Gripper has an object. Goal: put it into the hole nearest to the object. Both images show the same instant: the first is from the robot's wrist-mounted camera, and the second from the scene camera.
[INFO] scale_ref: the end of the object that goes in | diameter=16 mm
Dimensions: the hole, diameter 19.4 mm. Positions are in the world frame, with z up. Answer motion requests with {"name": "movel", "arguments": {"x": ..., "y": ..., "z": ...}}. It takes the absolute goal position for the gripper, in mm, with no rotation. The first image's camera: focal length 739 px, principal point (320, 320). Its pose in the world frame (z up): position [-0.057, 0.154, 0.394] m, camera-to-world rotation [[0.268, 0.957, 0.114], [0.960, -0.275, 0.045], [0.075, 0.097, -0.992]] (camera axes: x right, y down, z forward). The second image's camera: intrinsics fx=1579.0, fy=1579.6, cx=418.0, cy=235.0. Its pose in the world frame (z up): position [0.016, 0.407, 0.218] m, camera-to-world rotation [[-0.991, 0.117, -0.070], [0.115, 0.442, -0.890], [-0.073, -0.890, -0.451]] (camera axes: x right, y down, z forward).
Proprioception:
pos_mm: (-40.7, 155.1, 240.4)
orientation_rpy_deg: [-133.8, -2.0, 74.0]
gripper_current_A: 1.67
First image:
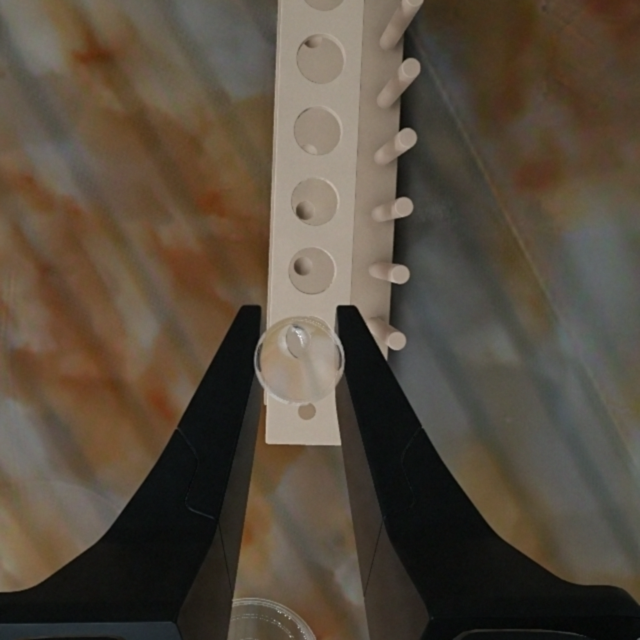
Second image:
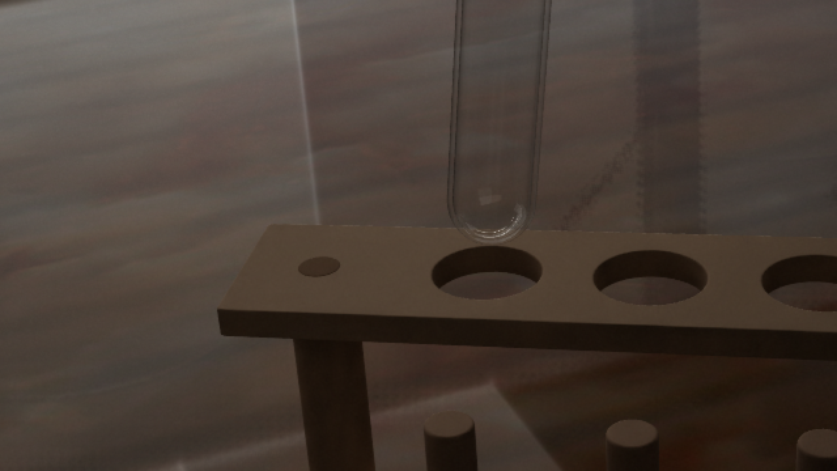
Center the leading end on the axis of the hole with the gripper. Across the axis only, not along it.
{"name": "movel", "arguments": {"x": -39.2, "y": 161.4, "z": 240.4}}

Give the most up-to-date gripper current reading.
1.67 A
